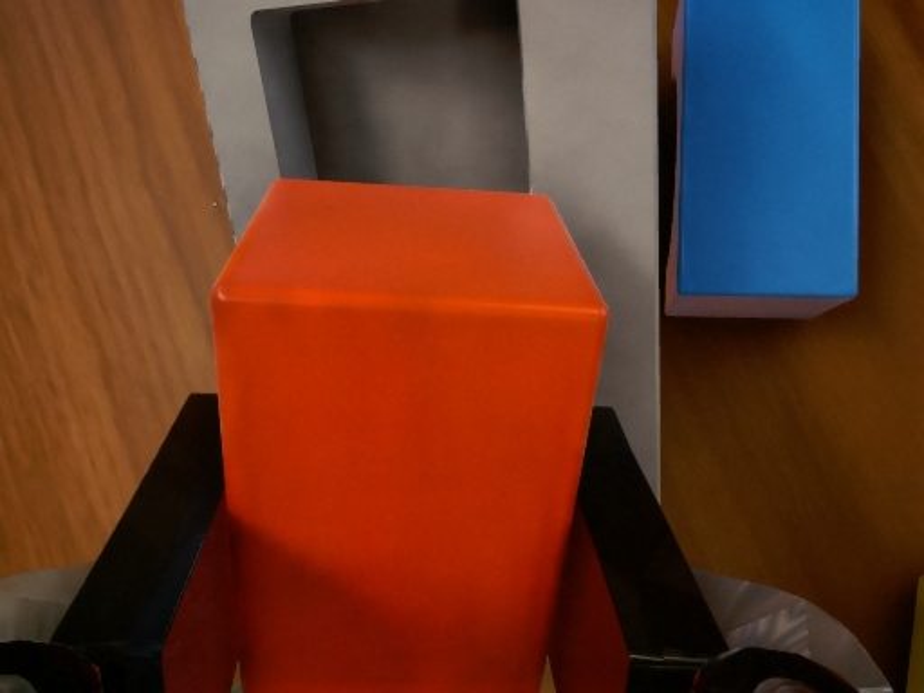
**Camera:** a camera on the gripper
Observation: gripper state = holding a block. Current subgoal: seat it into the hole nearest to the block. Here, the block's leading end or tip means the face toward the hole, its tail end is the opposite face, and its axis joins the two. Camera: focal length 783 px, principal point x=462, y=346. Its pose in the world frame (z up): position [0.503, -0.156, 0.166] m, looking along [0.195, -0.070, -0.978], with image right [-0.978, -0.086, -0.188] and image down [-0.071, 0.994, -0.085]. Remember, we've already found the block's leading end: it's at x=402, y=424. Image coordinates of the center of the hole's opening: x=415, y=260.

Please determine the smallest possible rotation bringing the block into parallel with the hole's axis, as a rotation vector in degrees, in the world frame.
[4, 5, -2]

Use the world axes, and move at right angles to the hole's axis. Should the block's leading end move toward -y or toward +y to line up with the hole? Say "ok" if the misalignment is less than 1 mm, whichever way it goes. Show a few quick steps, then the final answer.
Move to the right ≈ -4.1 mm, along [-0.94, 0.19, -0.27]
Move away from the viewer ≈ -17.4 mm, along [0.29, 0.87, -0.40]
y: -4.1 × 0.19 + -17.4 × 0.87 = -15.9 mm
=> -y

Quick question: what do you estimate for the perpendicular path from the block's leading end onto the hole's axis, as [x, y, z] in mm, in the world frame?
[-1.2, -15.9, 8.1]

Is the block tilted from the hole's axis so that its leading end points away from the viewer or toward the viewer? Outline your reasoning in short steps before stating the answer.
Leading end at x=402, y=424
20 mm back along its center line: x=398, y=534
If it were straight, that would be at x=378, y=521
The difference has a component of 7.6 px away from the viewer
At about 8.3 px/mm, that's 7.6 / 8.3 = 0.9 mm
Its tail end leans asin(0.9 / 20) = 3° that way, so its leading end points toward the viewer
=> toward

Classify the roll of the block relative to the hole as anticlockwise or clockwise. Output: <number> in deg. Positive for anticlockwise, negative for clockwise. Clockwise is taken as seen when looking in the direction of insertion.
-10

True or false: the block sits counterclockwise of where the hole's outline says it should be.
False.

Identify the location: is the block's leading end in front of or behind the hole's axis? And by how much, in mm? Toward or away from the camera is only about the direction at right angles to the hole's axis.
17.4 mm behind

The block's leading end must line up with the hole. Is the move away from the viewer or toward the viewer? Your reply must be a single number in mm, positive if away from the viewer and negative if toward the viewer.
-17.4

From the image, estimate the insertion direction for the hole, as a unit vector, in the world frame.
[0.16, -0.46, -0.88]

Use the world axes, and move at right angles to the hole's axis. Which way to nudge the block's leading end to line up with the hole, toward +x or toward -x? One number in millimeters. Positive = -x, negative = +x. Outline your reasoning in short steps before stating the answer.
Move to the right ≈ -4.1 mm, along [-0.94, 0.19, -0.27]
Move away from the viewer ≈ -17.4 mm, along [0.29, 0.87, -0.40]
x: -4.1 × -0.94 + -17.4 × 0.29 = -1.2 mm
=> 1.2

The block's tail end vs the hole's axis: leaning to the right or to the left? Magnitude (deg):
7 degrees right

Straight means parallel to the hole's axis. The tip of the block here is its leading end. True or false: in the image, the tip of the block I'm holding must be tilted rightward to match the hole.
True

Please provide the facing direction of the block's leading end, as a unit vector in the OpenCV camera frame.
[-0.05, -0.46, 0.89]

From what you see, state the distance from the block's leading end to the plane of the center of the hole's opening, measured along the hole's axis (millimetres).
9.8

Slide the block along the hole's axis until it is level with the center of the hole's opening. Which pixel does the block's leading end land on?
x=411, y=388
